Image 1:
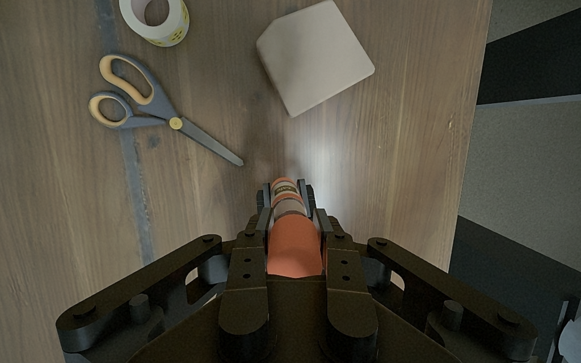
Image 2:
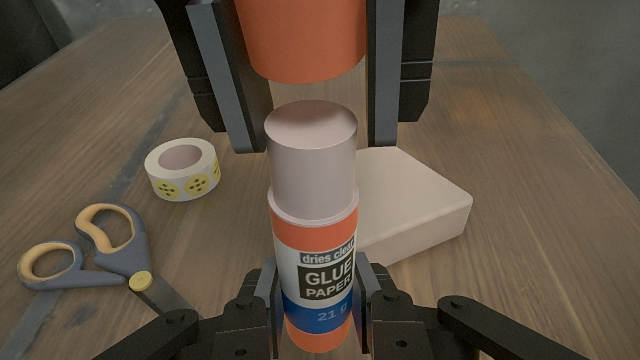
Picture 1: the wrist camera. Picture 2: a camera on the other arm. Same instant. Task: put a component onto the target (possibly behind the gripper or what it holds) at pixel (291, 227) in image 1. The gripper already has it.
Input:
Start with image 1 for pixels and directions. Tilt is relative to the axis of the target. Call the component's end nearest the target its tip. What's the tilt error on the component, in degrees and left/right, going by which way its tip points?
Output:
6° right
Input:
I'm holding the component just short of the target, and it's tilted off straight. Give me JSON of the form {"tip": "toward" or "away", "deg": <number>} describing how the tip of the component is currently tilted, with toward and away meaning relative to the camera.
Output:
{"tip": "toward", "deg": 8}
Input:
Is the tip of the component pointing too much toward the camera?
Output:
Yes
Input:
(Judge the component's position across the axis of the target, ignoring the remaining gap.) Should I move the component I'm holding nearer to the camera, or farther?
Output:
I should move it farther.
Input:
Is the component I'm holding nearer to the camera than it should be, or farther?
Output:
It's nearer than it should be.
